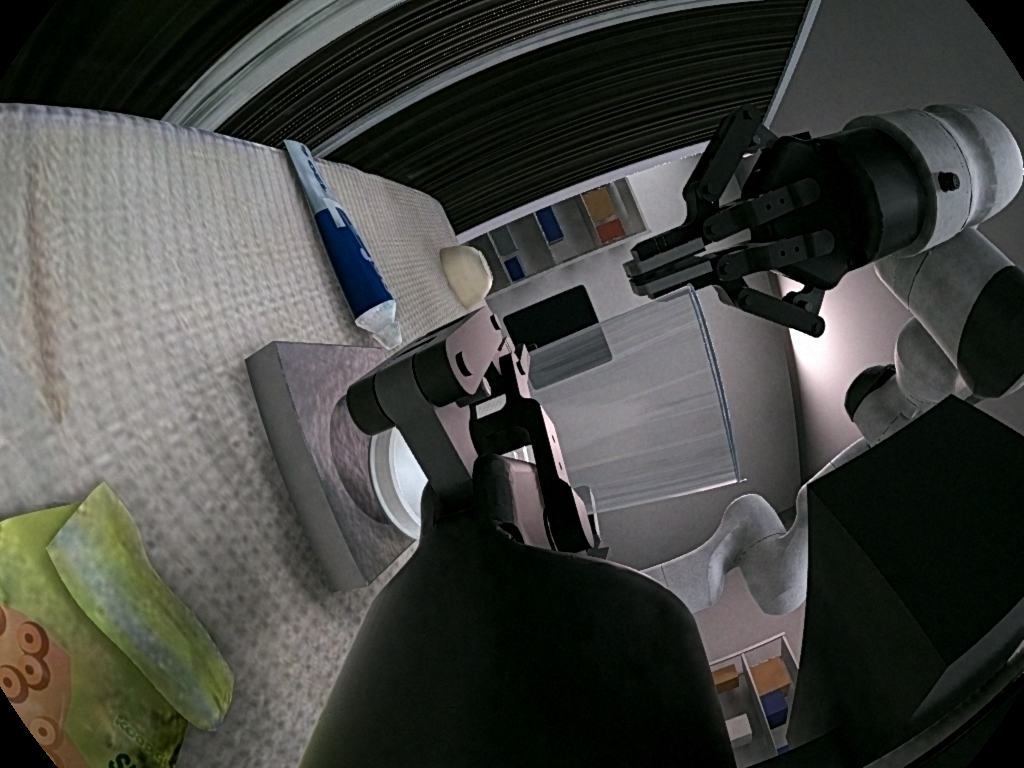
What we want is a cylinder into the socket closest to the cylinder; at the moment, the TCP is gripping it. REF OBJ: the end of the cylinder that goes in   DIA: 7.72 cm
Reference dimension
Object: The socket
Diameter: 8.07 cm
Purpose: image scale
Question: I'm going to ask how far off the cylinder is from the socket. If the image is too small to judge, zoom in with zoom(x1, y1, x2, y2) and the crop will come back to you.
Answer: zoom(220, 160, 790, 730)
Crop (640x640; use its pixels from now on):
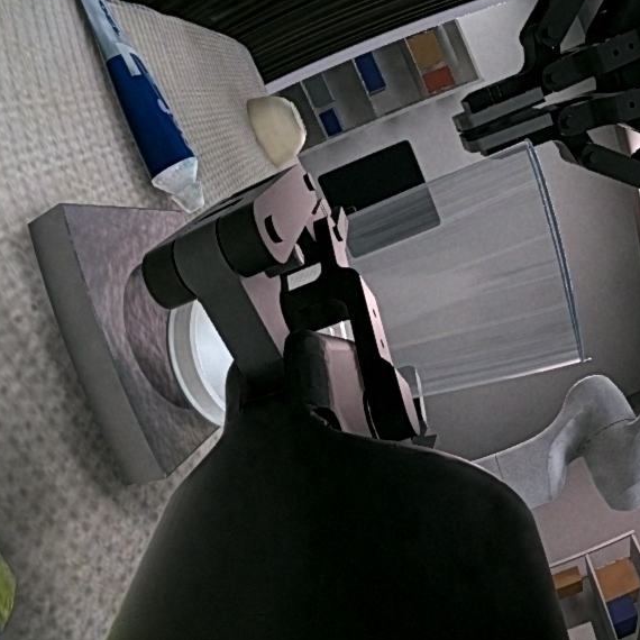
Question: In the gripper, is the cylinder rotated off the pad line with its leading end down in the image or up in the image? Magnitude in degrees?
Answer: 0°
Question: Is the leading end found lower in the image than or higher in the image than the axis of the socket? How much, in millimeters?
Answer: 15.5 mm lower
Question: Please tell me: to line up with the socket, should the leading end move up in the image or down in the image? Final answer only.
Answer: Up
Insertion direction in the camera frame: [-0.91, 0.36, 0.19]
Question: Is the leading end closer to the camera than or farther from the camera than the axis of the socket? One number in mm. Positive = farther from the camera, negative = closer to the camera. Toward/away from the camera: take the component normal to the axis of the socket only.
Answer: -7.6
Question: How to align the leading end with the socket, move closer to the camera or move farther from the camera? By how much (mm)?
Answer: 7.6 mm farther
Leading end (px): (227, 347)
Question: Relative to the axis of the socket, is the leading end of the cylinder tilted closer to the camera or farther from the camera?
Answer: Farther
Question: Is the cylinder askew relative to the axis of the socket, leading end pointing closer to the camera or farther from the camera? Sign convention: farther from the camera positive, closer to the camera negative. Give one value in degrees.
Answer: 15
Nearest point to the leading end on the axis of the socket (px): (223, 315)
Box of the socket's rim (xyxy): [122, 260, 218, 408]
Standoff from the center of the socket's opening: 29.8 mm
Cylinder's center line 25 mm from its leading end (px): (268, 338)
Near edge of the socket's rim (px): (130, 346)
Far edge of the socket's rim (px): (210, 323)
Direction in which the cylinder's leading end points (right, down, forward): [-0.85, 0.28, 0.45]
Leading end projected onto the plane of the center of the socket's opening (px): (178, 364)
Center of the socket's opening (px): (175, 333)
